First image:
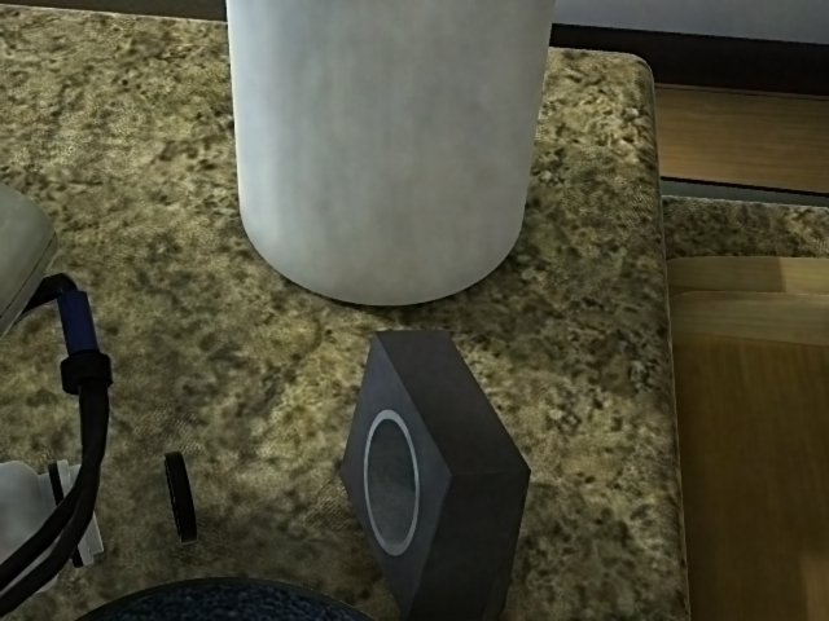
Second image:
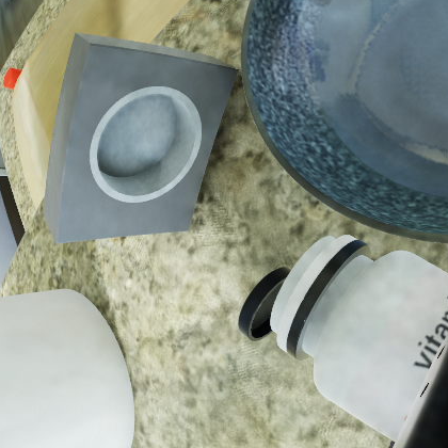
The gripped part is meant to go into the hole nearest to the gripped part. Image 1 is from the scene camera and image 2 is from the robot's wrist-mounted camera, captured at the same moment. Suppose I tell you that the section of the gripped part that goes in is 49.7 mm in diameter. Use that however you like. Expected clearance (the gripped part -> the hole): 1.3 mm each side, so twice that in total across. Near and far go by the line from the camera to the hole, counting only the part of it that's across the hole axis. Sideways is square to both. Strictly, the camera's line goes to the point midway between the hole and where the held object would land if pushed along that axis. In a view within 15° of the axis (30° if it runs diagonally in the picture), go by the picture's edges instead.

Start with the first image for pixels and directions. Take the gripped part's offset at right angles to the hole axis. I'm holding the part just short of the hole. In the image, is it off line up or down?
down
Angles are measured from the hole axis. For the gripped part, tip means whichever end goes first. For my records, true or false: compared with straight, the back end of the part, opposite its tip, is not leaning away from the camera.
False
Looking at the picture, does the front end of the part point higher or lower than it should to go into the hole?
higher
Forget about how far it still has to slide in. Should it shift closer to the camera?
No
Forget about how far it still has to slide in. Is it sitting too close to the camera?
Yes
